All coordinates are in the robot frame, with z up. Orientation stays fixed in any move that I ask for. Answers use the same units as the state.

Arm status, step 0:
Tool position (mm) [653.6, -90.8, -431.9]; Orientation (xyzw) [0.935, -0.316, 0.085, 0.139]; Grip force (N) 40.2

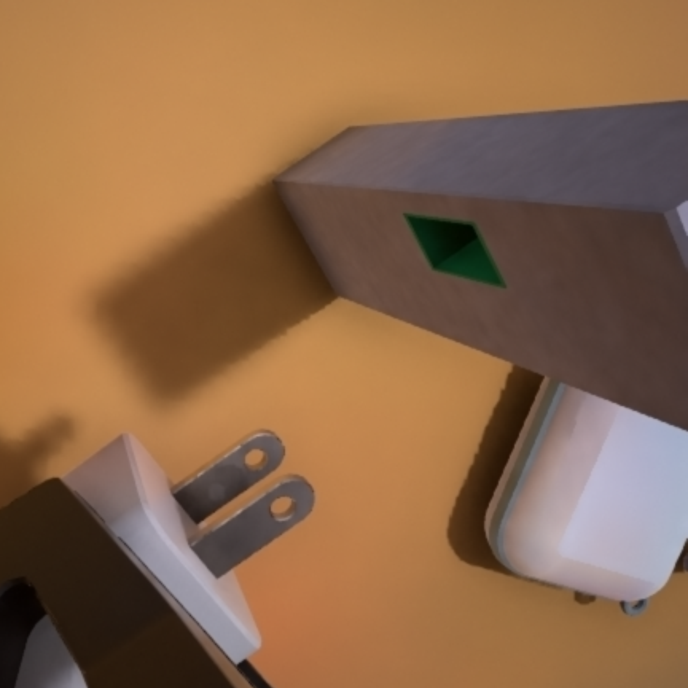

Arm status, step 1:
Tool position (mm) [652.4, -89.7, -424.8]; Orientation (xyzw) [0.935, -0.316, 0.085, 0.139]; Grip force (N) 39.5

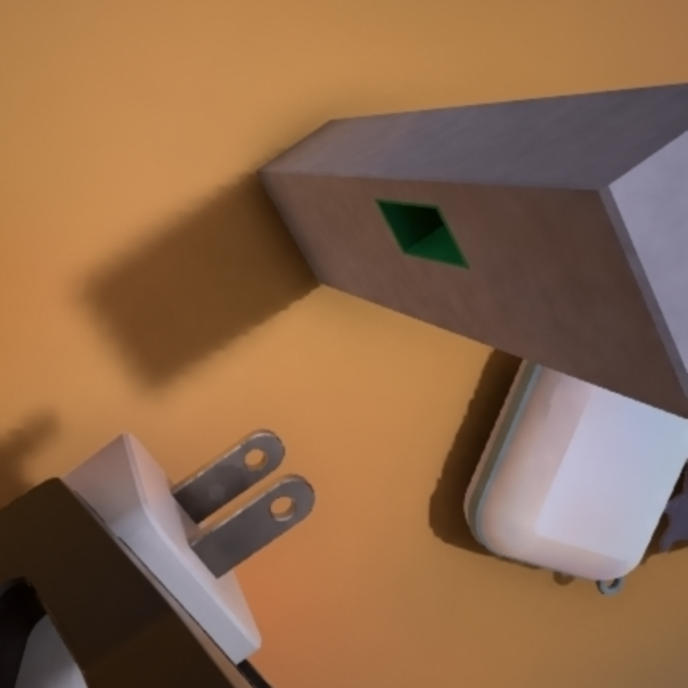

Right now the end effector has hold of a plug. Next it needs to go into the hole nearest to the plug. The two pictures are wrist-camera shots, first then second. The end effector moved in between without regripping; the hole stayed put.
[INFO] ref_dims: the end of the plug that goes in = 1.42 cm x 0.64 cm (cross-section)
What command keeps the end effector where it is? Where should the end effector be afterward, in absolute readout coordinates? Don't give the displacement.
[652.4, -89.7, -424.8]
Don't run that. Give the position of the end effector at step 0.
[653.6, -90.8, -431.9]
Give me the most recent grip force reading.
39.5 N
